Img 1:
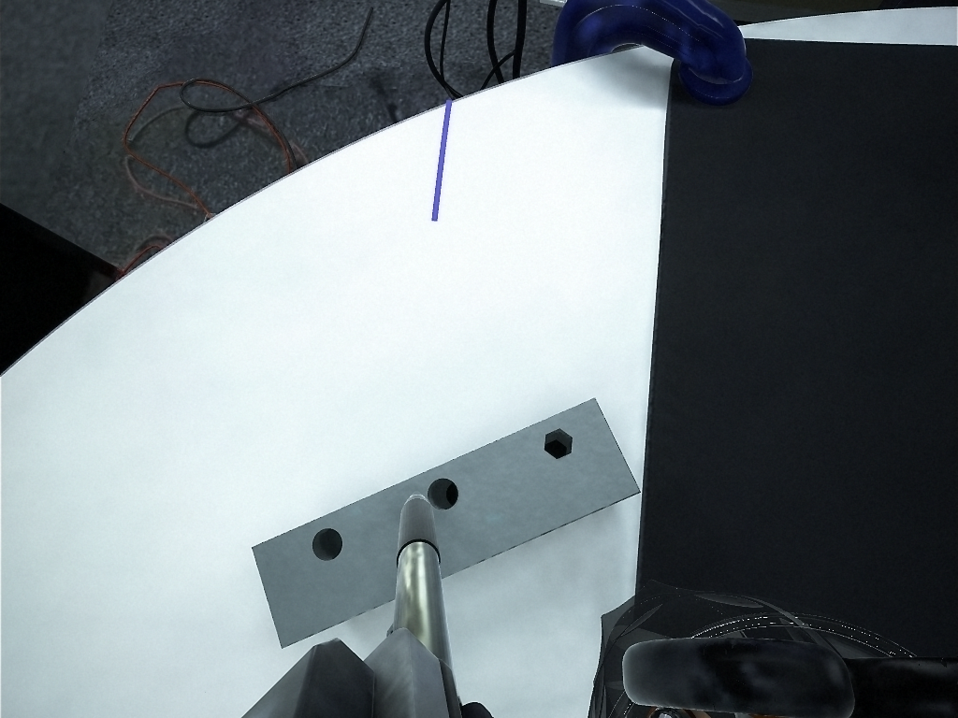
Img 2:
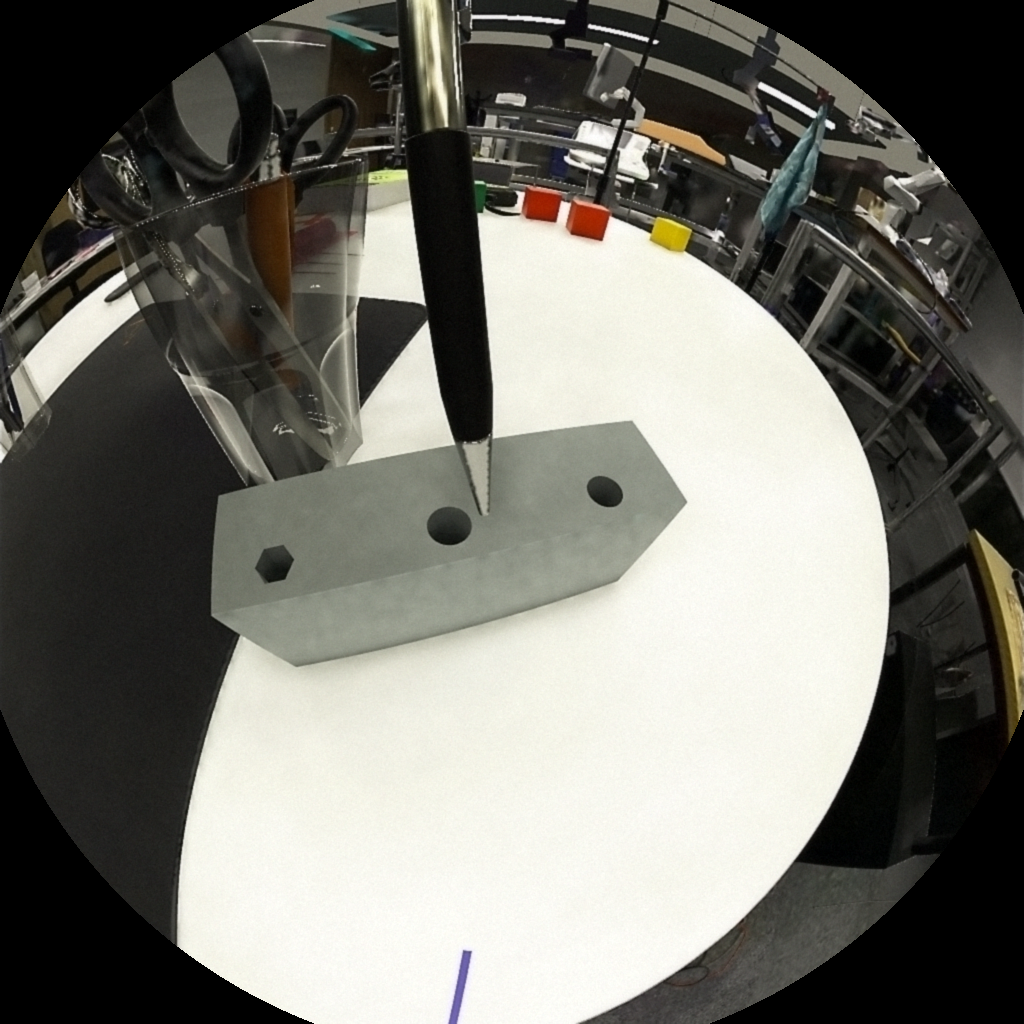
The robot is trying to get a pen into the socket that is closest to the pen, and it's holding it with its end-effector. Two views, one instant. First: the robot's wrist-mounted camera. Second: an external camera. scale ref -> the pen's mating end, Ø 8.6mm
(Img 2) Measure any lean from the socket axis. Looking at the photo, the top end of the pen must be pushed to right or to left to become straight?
right
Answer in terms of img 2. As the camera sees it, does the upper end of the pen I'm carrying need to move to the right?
Yes
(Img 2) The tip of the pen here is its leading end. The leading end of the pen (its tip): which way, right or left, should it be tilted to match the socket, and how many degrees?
Left, 11.6°
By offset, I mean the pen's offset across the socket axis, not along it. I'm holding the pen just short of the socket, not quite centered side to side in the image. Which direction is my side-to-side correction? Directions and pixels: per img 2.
Leftward.
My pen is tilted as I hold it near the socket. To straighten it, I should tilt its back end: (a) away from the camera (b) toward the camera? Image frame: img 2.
b
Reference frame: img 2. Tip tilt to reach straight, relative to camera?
11.7° away from the camera.
